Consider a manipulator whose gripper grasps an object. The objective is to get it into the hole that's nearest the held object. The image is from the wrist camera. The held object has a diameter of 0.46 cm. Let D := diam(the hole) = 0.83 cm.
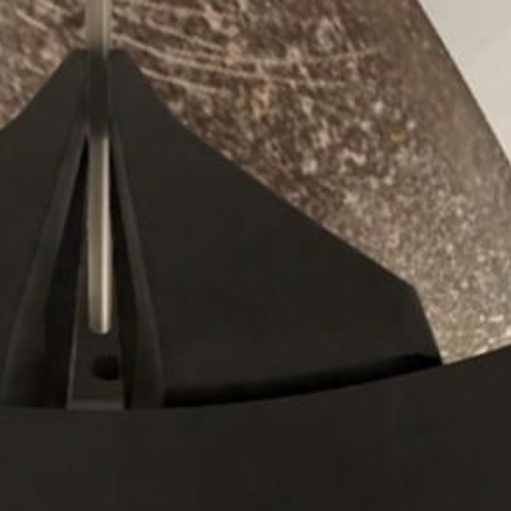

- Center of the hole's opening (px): x=110, y=367
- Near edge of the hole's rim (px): x=110, y=380
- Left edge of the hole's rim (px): x=89, y=368
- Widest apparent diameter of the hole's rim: 40 px
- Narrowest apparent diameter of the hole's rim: 26 px
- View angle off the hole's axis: 43 deg
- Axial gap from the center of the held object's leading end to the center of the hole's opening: 0.0060 m
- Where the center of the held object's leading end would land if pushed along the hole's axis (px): x=100, y=347
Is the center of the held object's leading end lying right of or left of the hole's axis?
Left
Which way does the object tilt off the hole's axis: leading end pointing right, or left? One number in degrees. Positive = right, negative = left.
-1
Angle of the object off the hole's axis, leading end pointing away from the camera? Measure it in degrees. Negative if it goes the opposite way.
+1
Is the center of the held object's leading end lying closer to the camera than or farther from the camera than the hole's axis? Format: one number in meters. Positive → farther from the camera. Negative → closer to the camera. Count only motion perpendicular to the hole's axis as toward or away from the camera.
+0.0067
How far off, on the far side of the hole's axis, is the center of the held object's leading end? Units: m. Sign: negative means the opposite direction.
+0.0067
